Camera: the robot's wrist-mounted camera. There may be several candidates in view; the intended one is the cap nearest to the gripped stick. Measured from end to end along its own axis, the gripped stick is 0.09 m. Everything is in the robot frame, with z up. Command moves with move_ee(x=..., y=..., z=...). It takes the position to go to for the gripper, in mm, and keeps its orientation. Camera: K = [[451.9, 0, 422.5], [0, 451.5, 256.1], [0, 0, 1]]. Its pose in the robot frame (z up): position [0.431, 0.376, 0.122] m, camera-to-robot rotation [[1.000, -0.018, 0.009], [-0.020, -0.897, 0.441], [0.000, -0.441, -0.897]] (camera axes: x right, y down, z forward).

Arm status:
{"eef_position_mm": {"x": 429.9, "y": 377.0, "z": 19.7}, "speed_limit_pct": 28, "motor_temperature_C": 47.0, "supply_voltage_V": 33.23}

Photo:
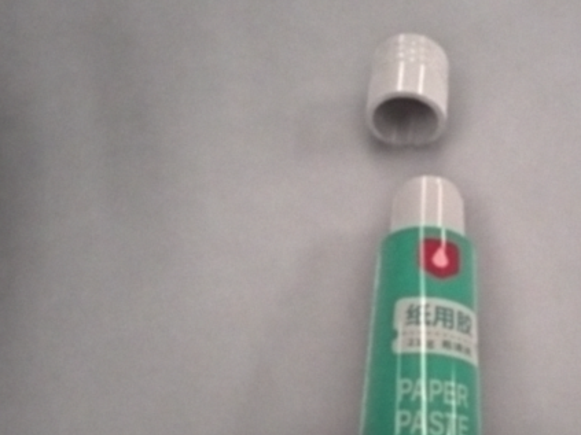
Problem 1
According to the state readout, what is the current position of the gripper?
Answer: {"x": 429.9, "y": 377.0, "z": 19.7}
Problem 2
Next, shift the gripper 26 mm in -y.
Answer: move_ee(x=429.9, y=351.0, z=19.7)
